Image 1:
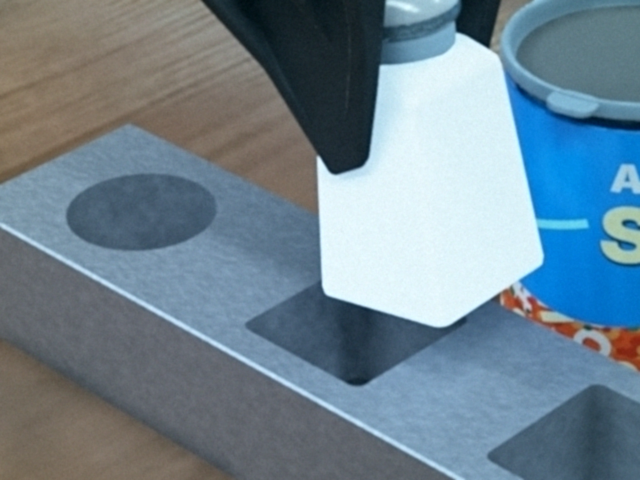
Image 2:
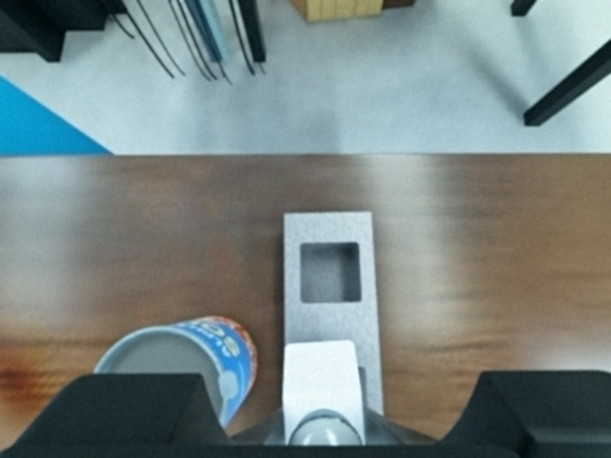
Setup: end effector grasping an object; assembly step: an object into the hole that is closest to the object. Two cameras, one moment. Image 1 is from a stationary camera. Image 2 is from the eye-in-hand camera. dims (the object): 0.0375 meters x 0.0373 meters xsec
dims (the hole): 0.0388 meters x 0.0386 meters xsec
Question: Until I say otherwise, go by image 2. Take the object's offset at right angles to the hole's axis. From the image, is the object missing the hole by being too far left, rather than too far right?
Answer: Yes

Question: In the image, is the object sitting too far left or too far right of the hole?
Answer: Left

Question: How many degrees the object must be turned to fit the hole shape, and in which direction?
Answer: 2.6° clockwise

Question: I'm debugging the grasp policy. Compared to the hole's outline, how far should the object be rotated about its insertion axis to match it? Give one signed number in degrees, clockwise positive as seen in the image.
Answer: 2.6°

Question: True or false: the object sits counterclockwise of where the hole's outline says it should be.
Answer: True.

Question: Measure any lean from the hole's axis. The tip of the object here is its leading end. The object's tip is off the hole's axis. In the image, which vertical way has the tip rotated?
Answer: Up

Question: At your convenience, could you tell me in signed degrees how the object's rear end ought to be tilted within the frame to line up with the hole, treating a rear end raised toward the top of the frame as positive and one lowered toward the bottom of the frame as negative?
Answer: +9.0°

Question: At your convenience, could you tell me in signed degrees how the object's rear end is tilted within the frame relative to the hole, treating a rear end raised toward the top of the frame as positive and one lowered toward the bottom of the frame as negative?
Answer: -9.0°

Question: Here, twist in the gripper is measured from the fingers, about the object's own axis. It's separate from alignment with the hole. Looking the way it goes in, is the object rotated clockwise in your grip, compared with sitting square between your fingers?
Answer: No

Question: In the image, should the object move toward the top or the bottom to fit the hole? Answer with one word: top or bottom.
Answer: bottom
